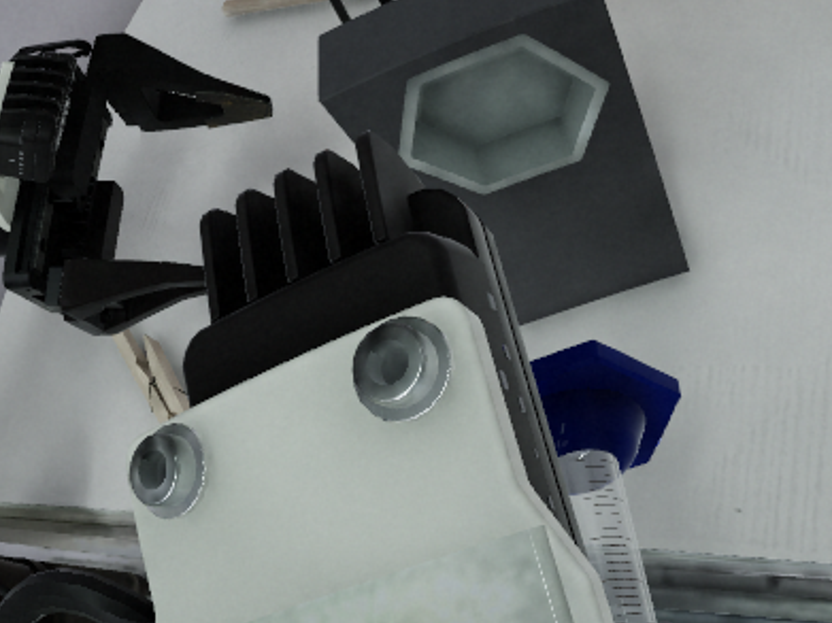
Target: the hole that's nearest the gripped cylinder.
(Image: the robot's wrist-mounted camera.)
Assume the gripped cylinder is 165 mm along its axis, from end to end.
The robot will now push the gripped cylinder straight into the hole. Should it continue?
No. Tilt the gripped cylinder's tail end 11 degrees away from the camera, pivoting on its leading end. Then push it straight in.
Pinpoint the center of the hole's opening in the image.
(501, 121)
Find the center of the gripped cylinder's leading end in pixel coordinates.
(568, 416)
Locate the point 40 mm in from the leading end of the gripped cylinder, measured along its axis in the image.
(597, 553)
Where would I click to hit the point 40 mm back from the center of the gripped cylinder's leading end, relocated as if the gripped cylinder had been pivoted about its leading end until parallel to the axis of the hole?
(603, 563)
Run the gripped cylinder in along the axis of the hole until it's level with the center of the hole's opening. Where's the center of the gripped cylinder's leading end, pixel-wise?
(502, 120)
